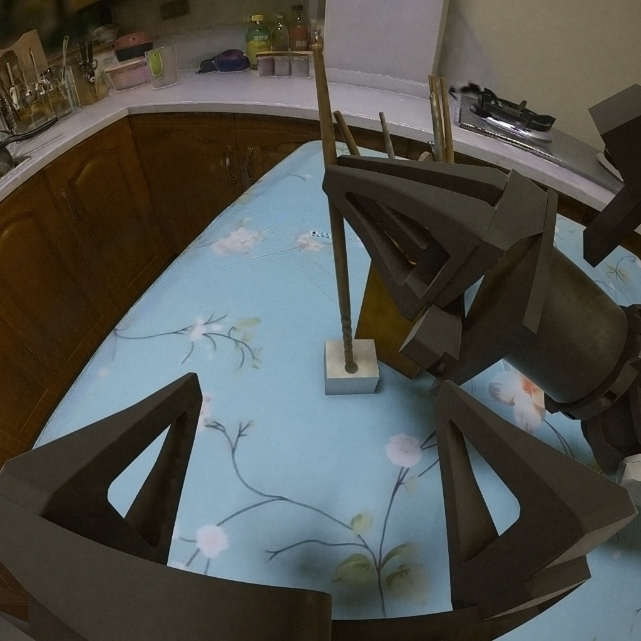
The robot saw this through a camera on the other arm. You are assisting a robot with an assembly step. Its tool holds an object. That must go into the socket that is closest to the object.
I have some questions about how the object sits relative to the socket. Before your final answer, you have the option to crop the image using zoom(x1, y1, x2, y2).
zoom(290, 310, 390, 410)
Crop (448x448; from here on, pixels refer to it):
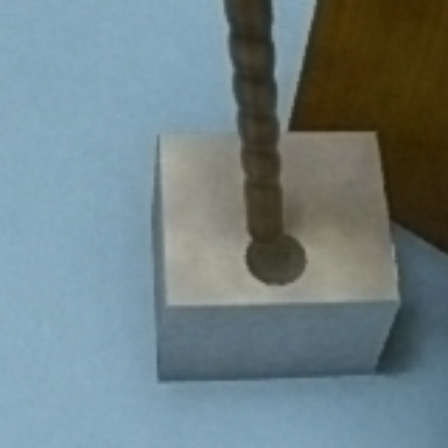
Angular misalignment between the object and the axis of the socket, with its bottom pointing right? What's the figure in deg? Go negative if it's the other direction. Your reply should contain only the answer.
8
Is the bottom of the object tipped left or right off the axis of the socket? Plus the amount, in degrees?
8° right
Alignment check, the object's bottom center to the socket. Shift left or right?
Right
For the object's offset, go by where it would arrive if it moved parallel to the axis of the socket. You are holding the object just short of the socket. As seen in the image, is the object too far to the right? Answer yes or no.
No
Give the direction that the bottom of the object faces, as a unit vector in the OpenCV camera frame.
[0.11, 0.61, 0.78]
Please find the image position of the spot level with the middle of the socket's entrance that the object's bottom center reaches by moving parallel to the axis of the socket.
[265, 232]
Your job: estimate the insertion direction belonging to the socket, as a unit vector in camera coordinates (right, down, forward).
[-0.03, 0.60, 0.80]
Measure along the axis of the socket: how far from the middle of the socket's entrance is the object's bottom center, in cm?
0.15 cm
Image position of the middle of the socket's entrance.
[276, 258]
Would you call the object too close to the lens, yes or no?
No
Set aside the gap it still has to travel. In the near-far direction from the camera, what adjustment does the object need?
Move it nearer the camera.
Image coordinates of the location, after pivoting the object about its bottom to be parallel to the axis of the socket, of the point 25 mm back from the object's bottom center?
[280, 160]
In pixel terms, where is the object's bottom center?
[266, 229]
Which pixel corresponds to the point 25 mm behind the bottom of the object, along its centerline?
[260, 159]
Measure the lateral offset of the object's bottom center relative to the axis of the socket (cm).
0.61
